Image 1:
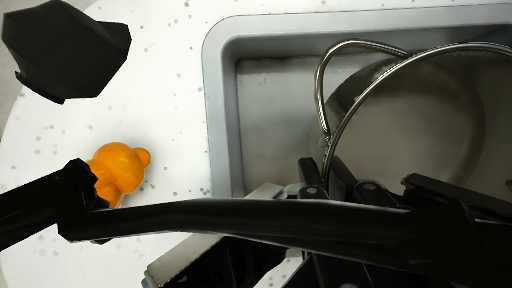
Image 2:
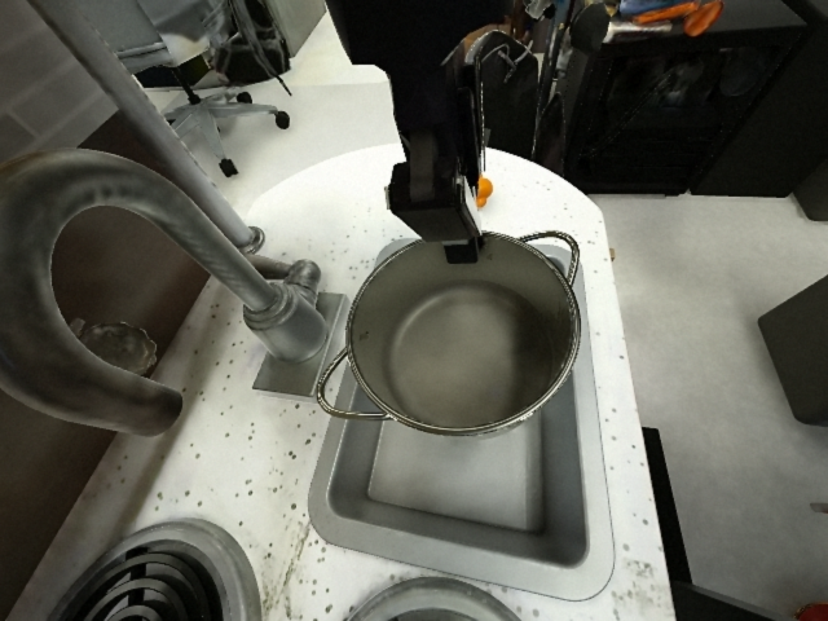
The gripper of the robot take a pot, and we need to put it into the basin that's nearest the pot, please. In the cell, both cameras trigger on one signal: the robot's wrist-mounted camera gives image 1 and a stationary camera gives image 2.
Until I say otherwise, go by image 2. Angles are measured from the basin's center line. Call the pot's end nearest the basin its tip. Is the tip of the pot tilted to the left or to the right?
The tip is tilted to the right.
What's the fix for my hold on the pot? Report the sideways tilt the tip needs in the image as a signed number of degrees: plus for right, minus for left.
-7°
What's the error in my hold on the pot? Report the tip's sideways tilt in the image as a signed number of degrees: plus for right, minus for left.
7°
